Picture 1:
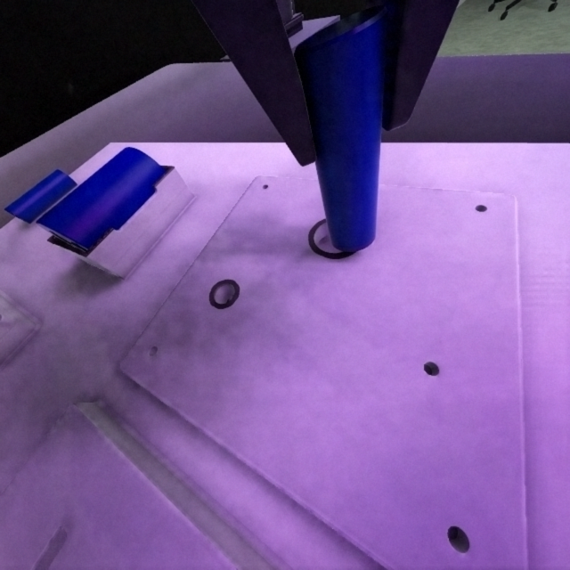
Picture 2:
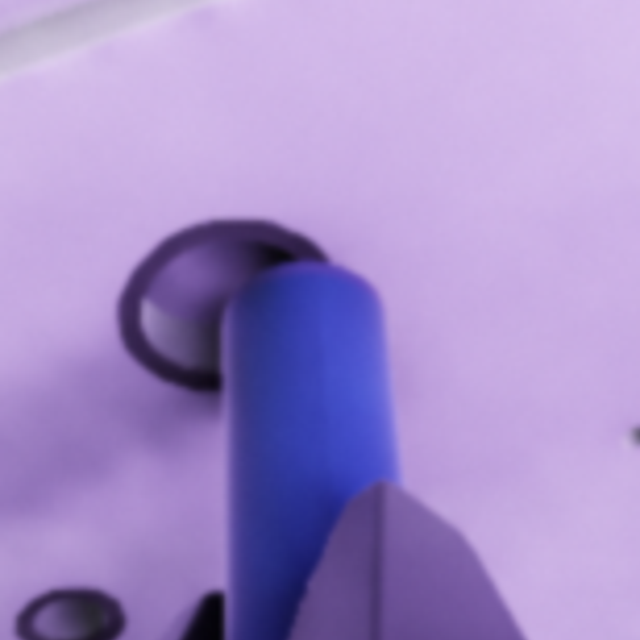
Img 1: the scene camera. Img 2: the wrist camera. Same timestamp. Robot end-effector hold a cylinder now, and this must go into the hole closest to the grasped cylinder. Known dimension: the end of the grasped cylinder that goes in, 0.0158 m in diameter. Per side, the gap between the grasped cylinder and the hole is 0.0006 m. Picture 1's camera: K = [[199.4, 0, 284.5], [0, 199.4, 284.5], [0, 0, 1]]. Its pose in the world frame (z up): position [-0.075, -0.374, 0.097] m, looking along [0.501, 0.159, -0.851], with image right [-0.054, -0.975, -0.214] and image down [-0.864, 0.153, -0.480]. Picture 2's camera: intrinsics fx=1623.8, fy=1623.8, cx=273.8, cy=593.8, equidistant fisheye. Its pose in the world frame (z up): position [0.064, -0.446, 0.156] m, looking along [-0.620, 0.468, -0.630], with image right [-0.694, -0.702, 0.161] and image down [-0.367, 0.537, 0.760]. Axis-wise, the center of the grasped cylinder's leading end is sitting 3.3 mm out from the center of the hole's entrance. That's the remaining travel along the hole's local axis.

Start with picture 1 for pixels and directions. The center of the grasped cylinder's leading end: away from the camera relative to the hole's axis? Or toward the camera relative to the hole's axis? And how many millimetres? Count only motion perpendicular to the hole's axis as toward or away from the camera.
toward, 3 mm

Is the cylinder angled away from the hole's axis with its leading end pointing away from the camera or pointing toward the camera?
toward

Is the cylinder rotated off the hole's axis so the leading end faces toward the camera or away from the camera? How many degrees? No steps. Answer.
toward, 3 degrees

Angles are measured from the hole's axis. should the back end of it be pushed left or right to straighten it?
right

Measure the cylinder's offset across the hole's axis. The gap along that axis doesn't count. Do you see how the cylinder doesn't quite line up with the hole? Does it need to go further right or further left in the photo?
It needs to go further left.
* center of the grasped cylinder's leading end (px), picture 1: (352, 236)
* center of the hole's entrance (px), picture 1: (335, 235)
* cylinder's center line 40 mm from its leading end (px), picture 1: (342, 97)
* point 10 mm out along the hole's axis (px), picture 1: (335, 216)
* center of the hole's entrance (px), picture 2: (228, 308)
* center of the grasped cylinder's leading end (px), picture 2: (304, 320)
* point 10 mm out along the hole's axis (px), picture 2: (243, 377)
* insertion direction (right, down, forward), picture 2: [-0.16, -0.76, 0.63]
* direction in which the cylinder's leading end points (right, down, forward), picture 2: [-0.03, -0.78, 0.63]
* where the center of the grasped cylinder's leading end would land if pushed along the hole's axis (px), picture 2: (298, 299)
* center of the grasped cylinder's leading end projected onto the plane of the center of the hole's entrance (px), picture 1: (351, 242)

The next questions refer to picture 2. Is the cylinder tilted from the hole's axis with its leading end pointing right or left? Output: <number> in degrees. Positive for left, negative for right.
-7

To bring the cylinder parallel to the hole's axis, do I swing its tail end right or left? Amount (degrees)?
right, 7 degrees
